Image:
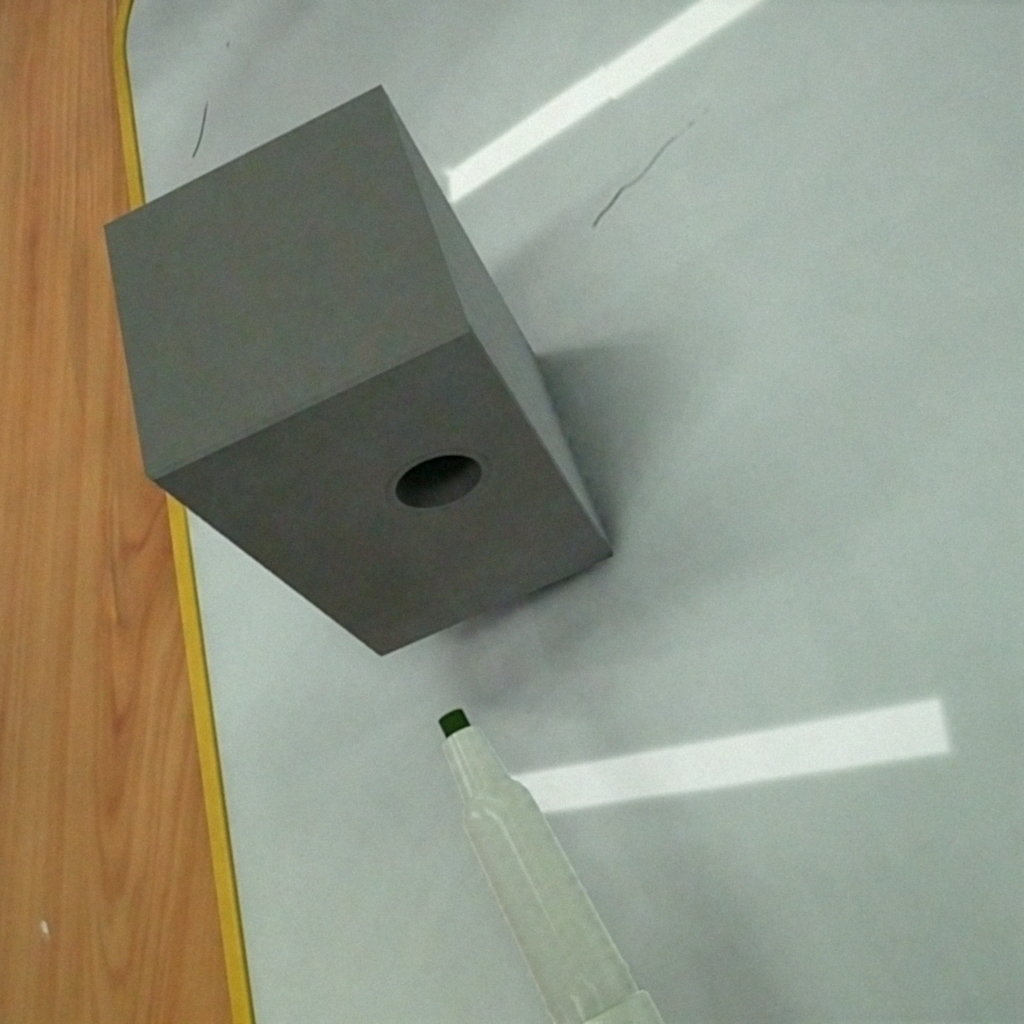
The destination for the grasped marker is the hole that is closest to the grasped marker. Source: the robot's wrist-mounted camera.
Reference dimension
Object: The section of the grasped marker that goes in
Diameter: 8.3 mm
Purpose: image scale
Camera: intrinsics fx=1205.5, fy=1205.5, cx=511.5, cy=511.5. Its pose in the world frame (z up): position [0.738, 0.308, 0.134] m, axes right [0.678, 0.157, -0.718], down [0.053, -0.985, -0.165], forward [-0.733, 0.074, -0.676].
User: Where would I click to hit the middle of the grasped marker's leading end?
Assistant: (450, 715)
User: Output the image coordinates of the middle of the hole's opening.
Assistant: (438, 482)
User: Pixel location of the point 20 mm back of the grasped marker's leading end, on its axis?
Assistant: (538, 891)
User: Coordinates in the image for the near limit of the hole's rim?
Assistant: (432, 457)
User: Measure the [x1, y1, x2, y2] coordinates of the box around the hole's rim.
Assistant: [395, 454, 481, 508]
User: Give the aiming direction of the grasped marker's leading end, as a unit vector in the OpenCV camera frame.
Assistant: [-0.45, -0.79, 0.41]
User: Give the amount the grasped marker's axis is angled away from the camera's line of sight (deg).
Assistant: 73
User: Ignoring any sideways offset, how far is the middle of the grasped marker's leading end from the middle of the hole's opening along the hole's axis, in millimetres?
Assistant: 30.2 mm
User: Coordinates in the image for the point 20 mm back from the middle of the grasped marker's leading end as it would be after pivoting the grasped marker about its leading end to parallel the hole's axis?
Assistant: (504, 902)
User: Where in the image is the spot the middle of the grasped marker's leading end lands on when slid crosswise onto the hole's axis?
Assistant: (510, 707)
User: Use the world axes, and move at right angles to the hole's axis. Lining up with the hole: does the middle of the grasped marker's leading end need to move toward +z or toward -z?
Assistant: -z
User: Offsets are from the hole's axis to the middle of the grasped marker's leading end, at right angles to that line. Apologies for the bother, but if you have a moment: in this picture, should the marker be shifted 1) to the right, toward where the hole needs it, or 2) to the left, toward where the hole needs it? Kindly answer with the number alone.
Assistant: 1
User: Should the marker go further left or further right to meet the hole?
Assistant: right
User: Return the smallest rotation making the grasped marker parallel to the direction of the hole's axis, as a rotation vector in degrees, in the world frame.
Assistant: [-8, -6, -4]
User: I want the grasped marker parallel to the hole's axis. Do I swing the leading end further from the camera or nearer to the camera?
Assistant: Further
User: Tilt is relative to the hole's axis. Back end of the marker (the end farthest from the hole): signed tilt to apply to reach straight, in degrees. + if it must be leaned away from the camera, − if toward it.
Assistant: -5°
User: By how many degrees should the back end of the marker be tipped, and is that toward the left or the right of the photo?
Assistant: 10°, toward the left.
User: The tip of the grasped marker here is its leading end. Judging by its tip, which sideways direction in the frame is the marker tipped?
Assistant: Left
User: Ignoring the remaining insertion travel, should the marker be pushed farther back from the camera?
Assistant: Yes.
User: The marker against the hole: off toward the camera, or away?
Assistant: toward the camera
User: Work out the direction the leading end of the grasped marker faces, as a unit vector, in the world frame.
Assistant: [-0.65, 0.74, 0.18]
